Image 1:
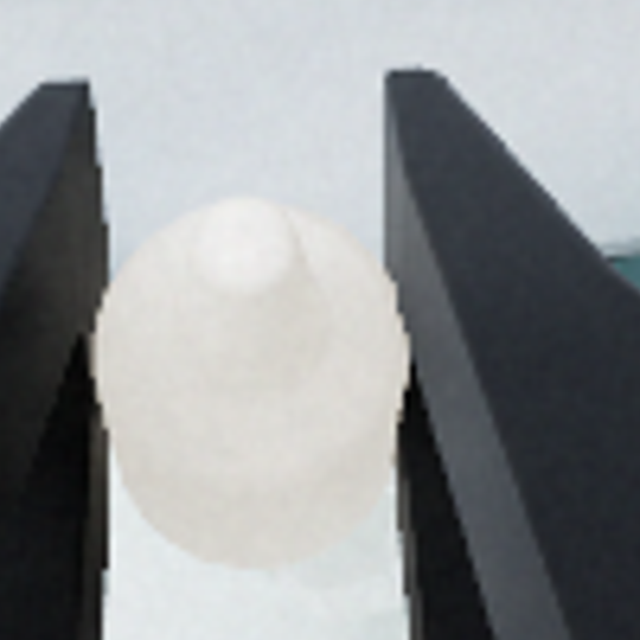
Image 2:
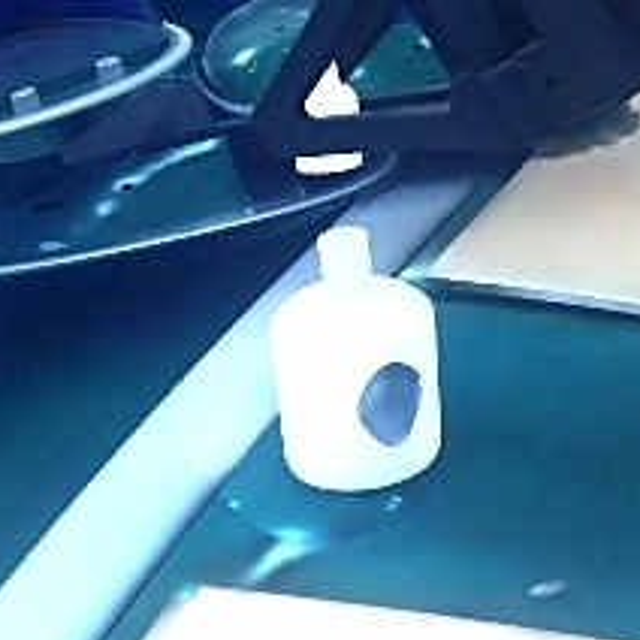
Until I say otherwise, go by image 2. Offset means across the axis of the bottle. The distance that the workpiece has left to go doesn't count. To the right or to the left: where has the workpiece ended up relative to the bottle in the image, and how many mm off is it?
To the left, 1.3 mm
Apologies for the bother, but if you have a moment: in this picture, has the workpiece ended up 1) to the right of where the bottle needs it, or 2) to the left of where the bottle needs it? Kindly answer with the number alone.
2
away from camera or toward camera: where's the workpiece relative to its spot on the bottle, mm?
toward camera, 2.0 mm
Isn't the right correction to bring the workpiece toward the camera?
No
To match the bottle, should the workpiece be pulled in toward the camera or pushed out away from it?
Pushed out
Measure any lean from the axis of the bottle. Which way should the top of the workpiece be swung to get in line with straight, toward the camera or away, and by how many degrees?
Toward the camera, 4.7°
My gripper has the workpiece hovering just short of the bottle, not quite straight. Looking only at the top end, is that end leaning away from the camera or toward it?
Away from the camera.
